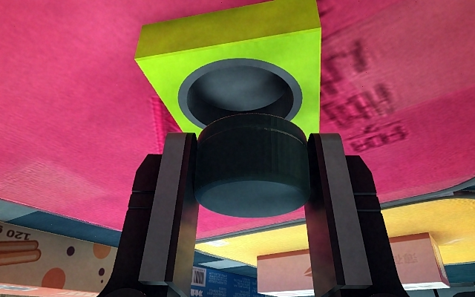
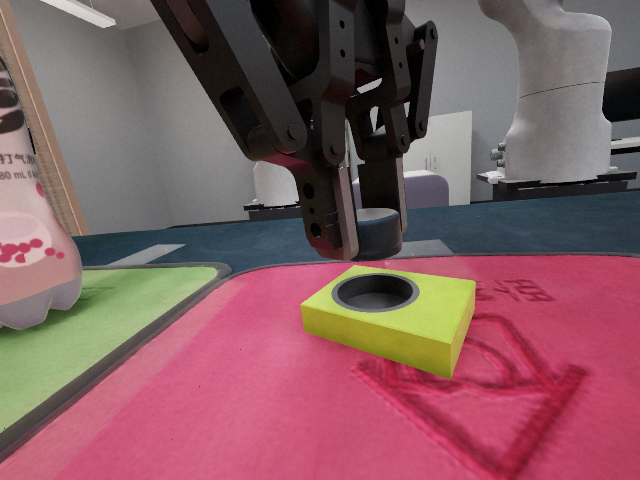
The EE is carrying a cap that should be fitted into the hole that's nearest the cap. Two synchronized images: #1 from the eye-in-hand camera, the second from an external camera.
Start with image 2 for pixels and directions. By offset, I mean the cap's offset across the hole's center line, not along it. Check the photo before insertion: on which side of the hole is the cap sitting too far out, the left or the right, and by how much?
The left, 1 mm

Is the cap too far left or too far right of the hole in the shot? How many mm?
Left, 1 mm

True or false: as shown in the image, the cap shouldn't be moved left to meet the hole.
True

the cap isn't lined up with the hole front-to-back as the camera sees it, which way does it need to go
forward, toward the camera

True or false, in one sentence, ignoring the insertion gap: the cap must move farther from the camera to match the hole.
False, it must not move farther from the camera.
